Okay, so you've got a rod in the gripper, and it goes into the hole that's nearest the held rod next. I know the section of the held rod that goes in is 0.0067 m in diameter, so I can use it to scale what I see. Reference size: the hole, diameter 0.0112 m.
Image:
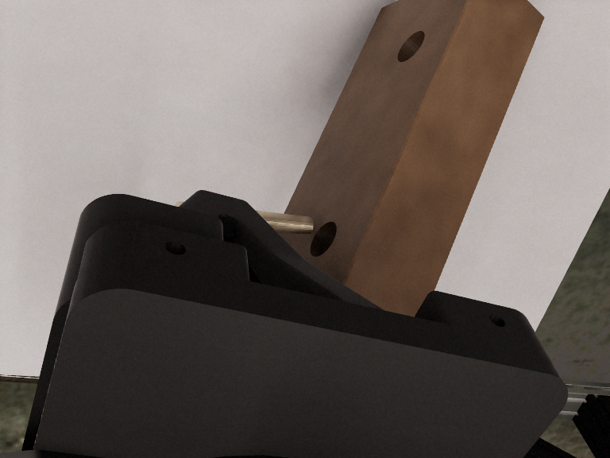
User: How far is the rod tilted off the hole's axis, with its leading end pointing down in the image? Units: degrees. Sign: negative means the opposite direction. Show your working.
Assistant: Leading end at (310, 225)
10 mm back along its center line: (279, 223)
If it were straight, that would be at (283, 208)
The difference has a component of 14.4 px down in the image
At about 3.52 px/mm, that's 14.4 / 3.52 = 4.1 mm
Its tail end leans asin(4.1 / 10) = 24° that way, so its leading end points up in the image
=> -24

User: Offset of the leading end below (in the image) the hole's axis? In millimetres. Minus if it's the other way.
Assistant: -1.3

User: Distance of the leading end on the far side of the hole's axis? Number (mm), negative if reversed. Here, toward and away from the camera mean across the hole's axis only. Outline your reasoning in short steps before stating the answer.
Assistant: Leading end at (310, 225), hole at (323, 239)
Gap along the axis ≈ 2.0 mm
Pushed straight in, it lands at (315, 228)
Its miss has a component of 12.3 px farther from the camera
Scale that way ≈ 1.61 px/mm
Offset = 12.3 / 1.61 = 7.6 mm
=> 7.6
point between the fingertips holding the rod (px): (216, 213)
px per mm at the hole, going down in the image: 3.5
